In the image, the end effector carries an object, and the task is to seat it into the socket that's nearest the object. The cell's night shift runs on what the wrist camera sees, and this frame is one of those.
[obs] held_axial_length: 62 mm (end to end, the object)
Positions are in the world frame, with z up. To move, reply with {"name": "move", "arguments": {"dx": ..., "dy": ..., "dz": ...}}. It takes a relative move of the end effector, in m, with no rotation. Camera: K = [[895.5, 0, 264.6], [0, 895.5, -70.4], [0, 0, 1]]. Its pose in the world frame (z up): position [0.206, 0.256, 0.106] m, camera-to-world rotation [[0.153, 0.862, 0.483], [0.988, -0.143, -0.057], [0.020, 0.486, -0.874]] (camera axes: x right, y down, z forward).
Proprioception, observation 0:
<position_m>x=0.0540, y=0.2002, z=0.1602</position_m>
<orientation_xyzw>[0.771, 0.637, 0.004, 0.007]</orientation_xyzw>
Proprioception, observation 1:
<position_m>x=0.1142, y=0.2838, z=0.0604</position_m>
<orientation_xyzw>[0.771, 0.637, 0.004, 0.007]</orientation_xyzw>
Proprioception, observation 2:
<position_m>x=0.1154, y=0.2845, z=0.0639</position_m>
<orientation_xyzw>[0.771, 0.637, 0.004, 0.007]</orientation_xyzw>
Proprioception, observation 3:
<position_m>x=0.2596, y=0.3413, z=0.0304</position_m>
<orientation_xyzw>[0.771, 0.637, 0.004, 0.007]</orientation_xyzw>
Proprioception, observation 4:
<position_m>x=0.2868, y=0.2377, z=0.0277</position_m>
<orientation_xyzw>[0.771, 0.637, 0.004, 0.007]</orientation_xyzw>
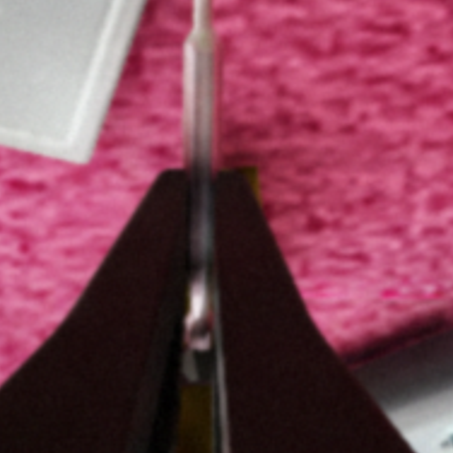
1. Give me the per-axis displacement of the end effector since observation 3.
x=0.0272, y=-0.1036, z=-0.0027

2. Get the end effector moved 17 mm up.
{"name": "move", "arguments": {"dx": 0.0000, "dy": 0.0000, "dz": 0.0170}}

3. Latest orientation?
[0.771, 0.637, 0.004, 0.007]

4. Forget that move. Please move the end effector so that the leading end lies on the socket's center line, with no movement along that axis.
{"name": "move", "arguments": {"dx": 0.0000, "dy": -0.0003, "dz": 0.0004}}
